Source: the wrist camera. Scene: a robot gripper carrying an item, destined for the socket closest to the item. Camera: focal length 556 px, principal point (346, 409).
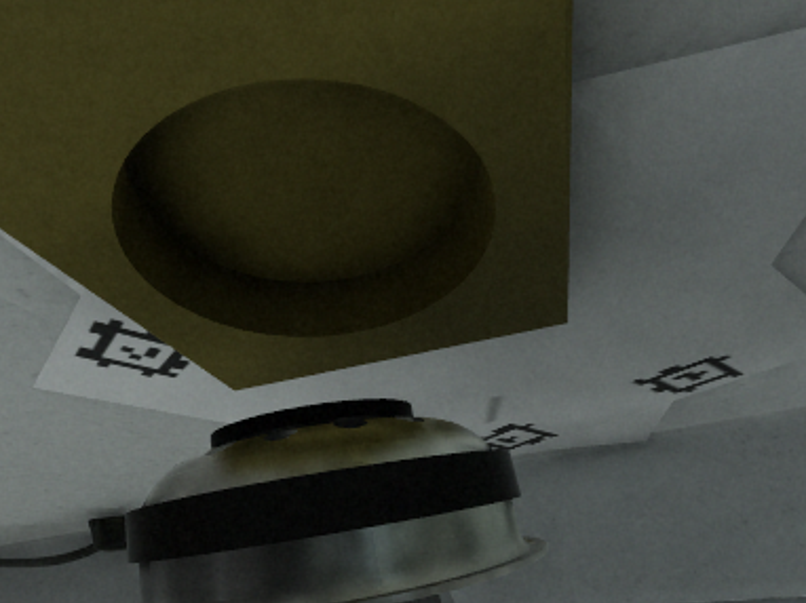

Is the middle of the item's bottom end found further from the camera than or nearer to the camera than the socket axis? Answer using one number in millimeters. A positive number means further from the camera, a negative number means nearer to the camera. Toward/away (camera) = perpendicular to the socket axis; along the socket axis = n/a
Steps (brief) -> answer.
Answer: Leading end at (312, 423), socket at (308, 247)
Gap along the axis ≈ 38.9 mm
Pushed straight in, it lands at (308, 268)
Its miss has a component of 21.5 px further from the camera
Scale that way ≈ 2.72 px/mm
Offset = 21.5 / 2.72 = 7.9 mm
So: 7.9

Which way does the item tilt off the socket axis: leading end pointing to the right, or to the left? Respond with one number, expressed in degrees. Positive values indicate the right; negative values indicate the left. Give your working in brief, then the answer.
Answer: Leading end at (312, 423)
30 mm back along its center line: (335, 569)
If it were straight, that would be at (316, 572)
The difference has a component of 19.4 px to the right
At about 5.13 px/mm, that's 19.4 / 5.13 = 3.8 mm
Its rear end leans asin(3.8 / 30) = 7° that way, so its leading end points to the left
So: -7

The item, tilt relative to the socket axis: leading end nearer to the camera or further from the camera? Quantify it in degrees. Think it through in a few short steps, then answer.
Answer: If it were straight, the item would be seen about 70° from end-on
It's seen about 81° from end-on
Its rear end leans 81 - 70 = 11° further from the camera, so its leading end points nearer to the camera
So: nearer, 11°

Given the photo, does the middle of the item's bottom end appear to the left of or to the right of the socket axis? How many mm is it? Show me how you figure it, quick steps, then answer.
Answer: Leading end at (312, 423), socket at (308, 247)
Gap along the axis ≈ 38.9 mm
Pushed straight in, it lands at (308, 268)
Its miss has a component of 1.2 px to the left
Scale that way ≈ 4.38 px/mm
Offset = 1.2 / 4.38 = 0.3 mm
So: left, 0.3 mm
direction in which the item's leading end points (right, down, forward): [-0.16, -0.97, 0.17]
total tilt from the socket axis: 13°
